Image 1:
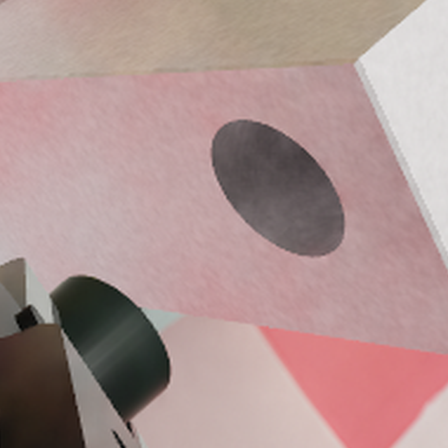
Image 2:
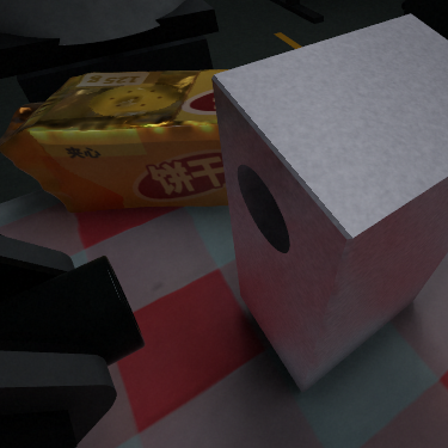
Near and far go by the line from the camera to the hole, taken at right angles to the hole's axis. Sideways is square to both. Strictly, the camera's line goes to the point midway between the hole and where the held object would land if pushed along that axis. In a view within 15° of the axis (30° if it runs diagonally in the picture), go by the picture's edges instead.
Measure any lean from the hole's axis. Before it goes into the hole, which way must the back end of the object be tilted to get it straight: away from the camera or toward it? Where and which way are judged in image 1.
The back end must be tilted 4° away from the camera.

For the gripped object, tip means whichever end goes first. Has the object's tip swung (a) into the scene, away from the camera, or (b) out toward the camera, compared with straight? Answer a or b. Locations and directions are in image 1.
a

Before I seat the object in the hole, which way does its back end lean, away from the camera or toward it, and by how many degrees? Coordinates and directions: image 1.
Toward the camera, by 4 degrees.

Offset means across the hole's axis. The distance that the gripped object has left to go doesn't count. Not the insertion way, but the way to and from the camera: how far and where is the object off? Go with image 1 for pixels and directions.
3.0 mm too far from the camera

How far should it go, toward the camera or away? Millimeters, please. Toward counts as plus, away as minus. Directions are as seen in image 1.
+3.0 mm
